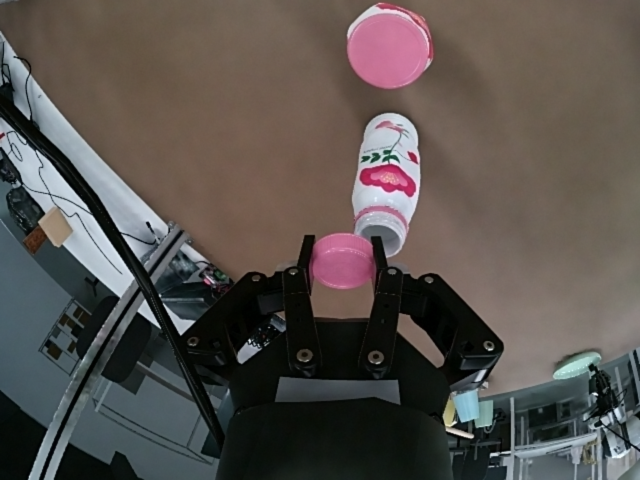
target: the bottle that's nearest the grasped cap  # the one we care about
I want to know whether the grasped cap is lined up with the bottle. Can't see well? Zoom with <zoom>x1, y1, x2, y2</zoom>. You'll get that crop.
<zoom>220, 150, 410, 340</zoom>
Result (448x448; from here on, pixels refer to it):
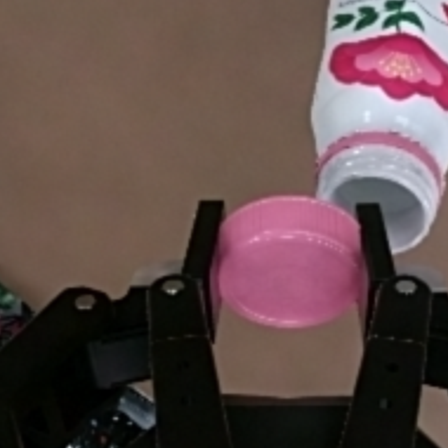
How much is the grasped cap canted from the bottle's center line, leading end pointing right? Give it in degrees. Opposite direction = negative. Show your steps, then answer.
Leading end at [290, 251]
10 mm back along its center line: [290, 279]
If it were straight, that would be at [283, 279]
The difference has a component of 7.2 px right
At about 3.86 px/mm, that's 7.2 / 3.86 = 1.9 mm
Its back end leans asin(1.9 / 10) = 11° that way, so its leading end points left
So: -11
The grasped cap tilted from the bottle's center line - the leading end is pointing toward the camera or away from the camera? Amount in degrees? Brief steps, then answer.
If it were straight, the grasped cap would be seen about 48° from end-on
It's seen about 48° from end-on
Its back end leans 48 - 48 = 0°
So: 0°
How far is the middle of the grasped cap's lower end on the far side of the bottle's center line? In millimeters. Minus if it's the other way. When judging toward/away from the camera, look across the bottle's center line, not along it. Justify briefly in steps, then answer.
Leading end at [290, 251], bottle at [374, 216]
Gap along the axis ≈ 26.3 mm
Pushed straight on, it lands at [307, 187]
Its miss has a component of 15.3 px toward the camera
Scale that way ≈ 2.46 px/mm
Offset = 15.3 / 2.46 = 6.2 mm
So: -6.2
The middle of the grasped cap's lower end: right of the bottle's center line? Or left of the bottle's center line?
left
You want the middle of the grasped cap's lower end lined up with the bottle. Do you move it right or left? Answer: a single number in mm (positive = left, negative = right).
-21.4
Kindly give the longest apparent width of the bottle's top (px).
114 px
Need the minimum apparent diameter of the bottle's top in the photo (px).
84 px
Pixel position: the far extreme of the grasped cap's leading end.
[283, 298]
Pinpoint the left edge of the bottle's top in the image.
[317, 204]
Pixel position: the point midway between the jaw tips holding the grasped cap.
[290, 228]
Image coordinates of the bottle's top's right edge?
[430, 227]
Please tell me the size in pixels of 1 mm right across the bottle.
3.3
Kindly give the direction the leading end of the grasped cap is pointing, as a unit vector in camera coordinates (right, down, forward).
[0.06, -0.70, 0.71]
